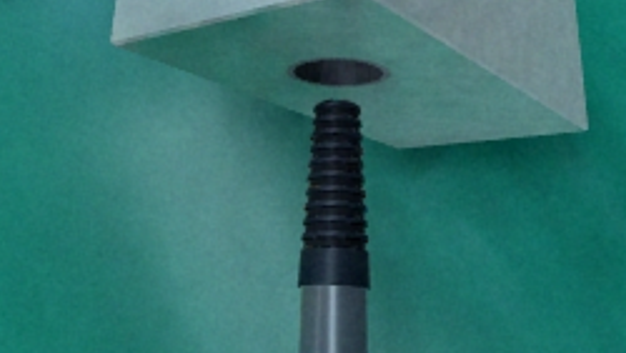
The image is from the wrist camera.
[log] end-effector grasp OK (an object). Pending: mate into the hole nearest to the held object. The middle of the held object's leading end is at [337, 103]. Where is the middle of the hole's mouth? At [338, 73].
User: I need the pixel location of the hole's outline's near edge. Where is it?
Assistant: [338, 59]
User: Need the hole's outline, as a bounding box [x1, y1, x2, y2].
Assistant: [293, 59, 383, 85]
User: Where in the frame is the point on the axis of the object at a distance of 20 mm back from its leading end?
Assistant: [335, 218]
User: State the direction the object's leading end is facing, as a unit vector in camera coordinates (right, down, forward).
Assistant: [0.04, -0.90, 0.43]
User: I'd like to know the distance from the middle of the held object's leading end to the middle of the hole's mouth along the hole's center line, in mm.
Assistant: 7.7
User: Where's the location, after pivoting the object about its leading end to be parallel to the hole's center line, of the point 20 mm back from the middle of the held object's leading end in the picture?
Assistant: [335, 219]
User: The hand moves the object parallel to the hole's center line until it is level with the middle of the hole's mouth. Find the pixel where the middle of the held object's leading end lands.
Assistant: [338, 62]
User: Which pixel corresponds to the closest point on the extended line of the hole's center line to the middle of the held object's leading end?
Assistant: [337, 112]
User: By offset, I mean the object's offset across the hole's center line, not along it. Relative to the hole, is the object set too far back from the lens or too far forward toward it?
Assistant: Too far forward toward the lens, 6.8 mm.
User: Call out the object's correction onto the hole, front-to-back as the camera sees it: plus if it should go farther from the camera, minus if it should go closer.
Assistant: +6.8 mm
